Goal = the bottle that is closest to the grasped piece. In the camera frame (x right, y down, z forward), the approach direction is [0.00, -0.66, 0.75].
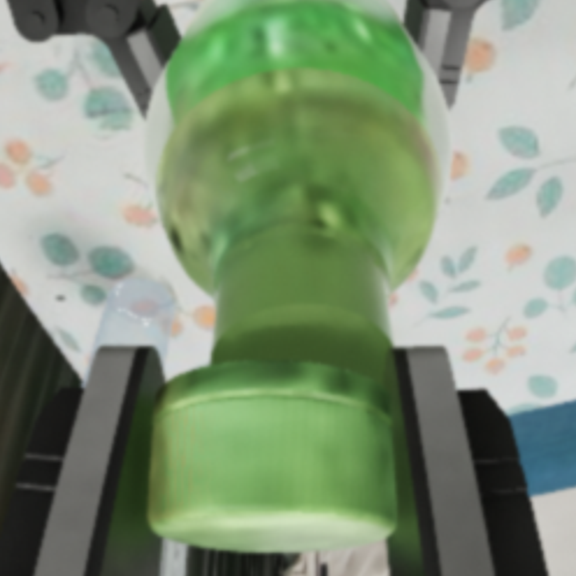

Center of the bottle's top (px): [303, 371]
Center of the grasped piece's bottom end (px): [273, 408]
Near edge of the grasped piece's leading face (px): [270, 358]
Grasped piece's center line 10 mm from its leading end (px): [272, 483]
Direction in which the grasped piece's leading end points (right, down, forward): [0.00, -0.84, 0.54]
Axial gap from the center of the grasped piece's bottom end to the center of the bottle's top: 6.1 mm
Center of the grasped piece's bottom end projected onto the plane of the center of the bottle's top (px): [274, 372]
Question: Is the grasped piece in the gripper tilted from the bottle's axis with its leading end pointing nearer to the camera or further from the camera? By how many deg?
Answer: 15.9° nearer
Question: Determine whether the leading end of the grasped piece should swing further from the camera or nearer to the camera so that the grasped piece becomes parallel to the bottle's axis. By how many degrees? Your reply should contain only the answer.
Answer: 15.9° further
